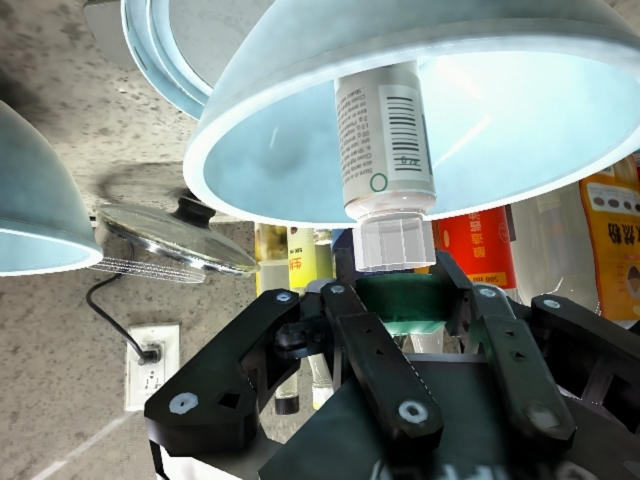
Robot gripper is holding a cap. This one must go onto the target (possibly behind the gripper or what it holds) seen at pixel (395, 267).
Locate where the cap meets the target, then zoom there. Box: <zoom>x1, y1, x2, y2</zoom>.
<zoom>330, 230, 480, 380</zoom>
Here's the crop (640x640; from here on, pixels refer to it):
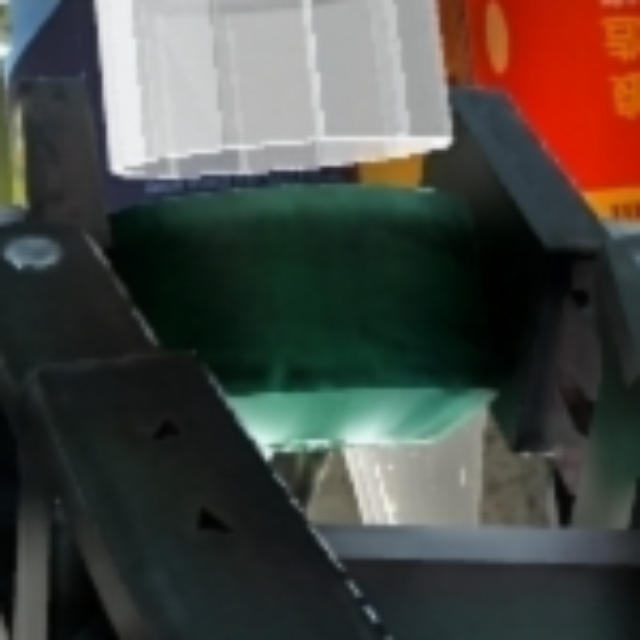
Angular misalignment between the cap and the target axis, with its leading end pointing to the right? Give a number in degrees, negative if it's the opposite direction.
0
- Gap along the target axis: 5.9 mm
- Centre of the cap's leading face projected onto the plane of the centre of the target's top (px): (260, 161)
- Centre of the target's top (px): (278, 158)
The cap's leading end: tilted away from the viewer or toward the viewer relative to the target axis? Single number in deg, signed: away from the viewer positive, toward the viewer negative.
+8
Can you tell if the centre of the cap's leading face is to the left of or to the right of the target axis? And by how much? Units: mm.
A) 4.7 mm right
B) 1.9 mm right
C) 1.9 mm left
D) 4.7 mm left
C
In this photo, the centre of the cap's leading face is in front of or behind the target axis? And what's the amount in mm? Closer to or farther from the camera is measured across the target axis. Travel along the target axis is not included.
Can't tell exactly from this view: somewhere between 10.0 mm in front and 12.0 mm behind. A closer look or another angle would help.
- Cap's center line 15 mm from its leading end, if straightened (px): (281, 366)
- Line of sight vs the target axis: 85 deg
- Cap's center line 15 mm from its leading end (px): (282, 366)
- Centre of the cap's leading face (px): (266, 218)
